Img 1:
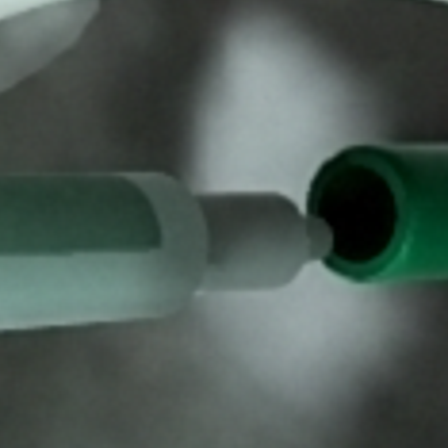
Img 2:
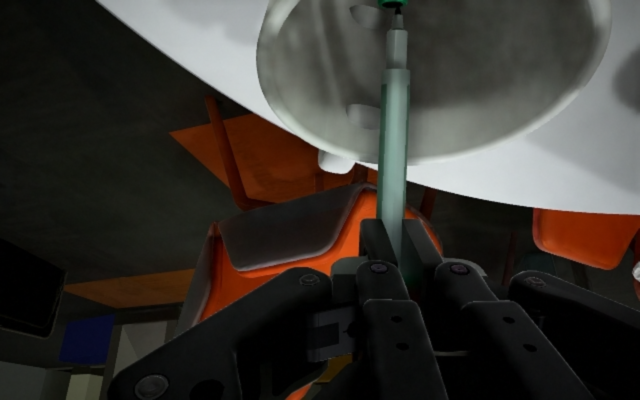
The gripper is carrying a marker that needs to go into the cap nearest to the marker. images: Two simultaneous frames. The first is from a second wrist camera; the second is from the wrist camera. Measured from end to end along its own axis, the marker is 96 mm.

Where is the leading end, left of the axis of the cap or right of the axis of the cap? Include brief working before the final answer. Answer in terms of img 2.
Leading end at (398, 6), cap at (392, 4)
Gap along the axis ≈ 0.8 mm
Pushed straight in, it lands at (398, 4)
Its miss has a component of 5.9 px right
Scale that way ≈ 2.97 px/mm
Offset = 5.9 / 2.97 = 2.0 mm
Final answer: Right

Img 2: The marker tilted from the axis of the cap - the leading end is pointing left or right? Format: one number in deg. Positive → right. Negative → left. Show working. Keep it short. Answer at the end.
Leading end at (398, 6)
50 mm back along its center line: (392, 154)
If it were straight, that would be at (394, 154)
The difference has a component of 1.6 px left
At about 2.88 px/mm, that's 1.6 / 2.88 = 0.6 mm
Its rear end leans asin(0.6 / 50) = 1° that way, so its leading end points right
Final answer: +1

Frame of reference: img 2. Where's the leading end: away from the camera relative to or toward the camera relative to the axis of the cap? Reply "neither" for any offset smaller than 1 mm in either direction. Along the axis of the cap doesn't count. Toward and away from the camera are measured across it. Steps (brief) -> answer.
Img 2: leading end at (398, 6), cap at (392, 4)
Img 1: leading end at (339, 237), cap at (357, 214)
Let g be the gap along the axis, d the offset away from img 2's camera, and s the offset to the right in img 2
s ≈ 2.0 mm
In img 2 it looks 0.7 mm out along the axis: 0.96 g + 0.29 d = 0.7
In img 1 it looks 1.7 mm across the axis (down is positive): -0.64 d + 0.77 s = 1.7
Solving: g = 0.8 mm, d = -0.2 mm
Final answer: neither
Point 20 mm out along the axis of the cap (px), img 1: (183, 221)
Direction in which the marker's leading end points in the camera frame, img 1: [0.57, 0.03, 0.82]
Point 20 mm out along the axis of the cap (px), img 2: (390, 64)
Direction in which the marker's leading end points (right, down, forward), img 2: [0.02, -0.99, -0.10]
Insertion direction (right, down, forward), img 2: [0.01, -1.00, -0.10]
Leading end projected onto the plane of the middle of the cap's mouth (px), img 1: (346, 237)

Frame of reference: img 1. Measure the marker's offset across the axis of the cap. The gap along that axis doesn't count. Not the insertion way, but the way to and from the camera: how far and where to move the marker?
1.1 mm closer to the camera

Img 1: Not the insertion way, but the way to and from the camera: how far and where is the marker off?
1.1 mm too far from the camera
